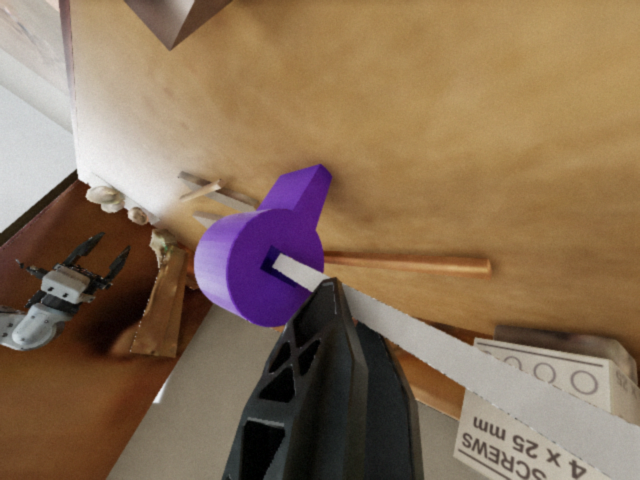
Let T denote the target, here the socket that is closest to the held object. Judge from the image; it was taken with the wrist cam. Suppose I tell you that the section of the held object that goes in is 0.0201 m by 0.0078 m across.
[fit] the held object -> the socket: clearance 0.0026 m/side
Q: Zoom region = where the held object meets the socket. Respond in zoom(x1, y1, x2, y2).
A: zoom(200, 120, 460, 380)
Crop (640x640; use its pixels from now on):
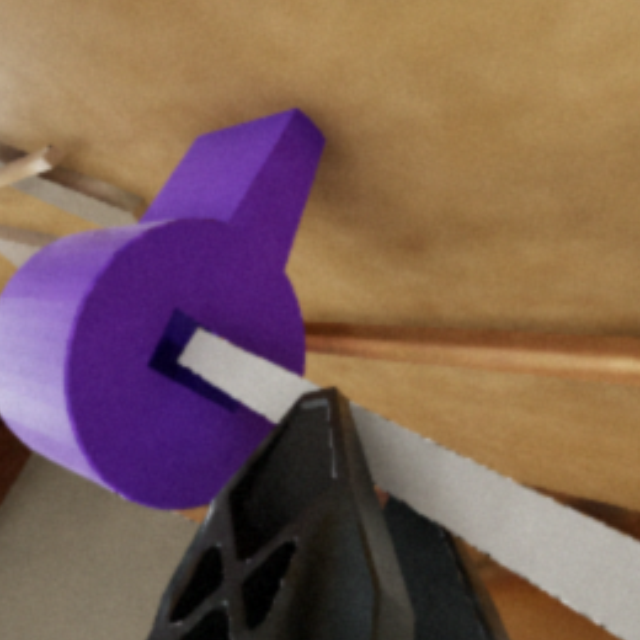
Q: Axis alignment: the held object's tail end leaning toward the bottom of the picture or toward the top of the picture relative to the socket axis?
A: down
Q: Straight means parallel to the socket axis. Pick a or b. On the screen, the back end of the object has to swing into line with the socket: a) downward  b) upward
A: b
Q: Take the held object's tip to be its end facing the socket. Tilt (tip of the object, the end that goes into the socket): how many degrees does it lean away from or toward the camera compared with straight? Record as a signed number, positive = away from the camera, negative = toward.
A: 6°
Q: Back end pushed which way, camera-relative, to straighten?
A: Away from the camera.
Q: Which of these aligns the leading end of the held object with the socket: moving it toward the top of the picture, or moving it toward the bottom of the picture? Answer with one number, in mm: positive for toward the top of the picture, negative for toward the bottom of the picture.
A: 0.0
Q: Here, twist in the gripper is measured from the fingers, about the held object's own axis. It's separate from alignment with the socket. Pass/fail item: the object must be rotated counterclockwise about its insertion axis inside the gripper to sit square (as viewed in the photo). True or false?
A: False
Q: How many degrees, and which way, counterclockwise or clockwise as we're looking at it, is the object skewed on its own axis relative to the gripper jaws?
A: 7 degrees counterclockwise
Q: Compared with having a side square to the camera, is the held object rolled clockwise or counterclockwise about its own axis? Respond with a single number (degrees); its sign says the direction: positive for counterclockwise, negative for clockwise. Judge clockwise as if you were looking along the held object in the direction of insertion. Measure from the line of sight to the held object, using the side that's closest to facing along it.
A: -2
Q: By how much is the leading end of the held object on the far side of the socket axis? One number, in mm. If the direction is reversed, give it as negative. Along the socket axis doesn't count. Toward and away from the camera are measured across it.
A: 0.3
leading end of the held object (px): x=222, y=365
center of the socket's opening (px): x=206, y=363
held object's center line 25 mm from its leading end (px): x=293, y=405
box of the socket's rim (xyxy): [146, 307, 257, 414]
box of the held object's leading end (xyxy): [175, 326, 265, 401]
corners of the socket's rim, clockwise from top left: x=175, y=307, x=257, y=360, x=235, y=414, x=146, y=366
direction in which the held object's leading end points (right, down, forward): [-0.58, -0.18, 0.79]
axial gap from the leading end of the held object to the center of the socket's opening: 5.1 mm
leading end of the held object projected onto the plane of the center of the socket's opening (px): x=207, y=363
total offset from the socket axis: 0.3 mm
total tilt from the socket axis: 12 degrees
